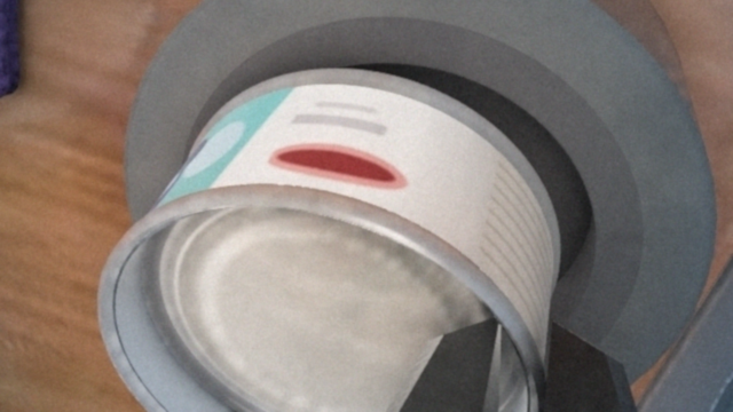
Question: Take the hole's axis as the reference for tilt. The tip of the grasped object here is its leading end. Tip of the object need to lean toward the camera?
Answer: No

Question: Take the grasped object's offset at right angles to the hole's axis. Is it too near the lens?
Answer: Yes

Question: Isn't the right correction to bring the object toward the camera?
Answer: No

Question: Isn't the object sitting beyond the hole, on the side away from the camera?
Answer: No

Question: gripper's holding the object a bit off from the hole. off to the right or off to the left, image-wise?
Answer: to the left

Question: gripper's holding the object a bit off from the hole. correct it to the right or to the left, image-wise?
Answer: to the right
